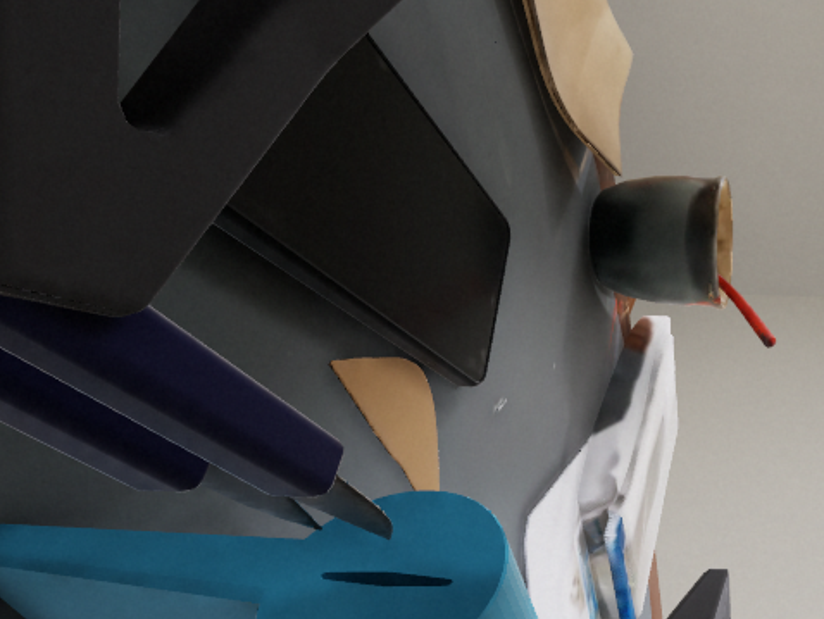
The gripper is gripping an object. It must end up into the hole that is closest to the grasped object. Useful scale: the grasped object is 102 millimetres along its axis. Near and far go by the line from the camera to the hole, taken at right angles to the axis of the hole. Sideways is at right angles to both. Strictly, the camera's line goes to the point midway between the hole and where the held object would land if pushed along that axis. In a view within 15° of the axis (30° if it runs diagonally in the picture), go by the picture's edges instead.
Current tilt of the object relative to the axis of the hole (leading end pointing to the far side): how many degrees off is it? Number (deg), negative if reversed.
17

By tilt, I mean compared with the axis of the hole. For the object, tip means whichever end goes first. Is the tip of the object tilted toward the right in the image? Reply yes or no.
yes

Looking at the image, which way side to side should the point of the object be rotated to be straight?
Left
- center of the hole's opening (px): [386, 579]
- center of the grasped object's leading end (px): [356, 534]
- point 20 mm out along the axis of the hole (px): [345, 509]
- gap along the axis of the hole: 14.3 mm
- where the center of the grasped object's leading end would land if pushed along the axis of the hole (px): [385, 582]
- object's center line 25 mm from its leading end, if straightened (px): [294, 430]
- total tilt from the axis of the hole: 20°
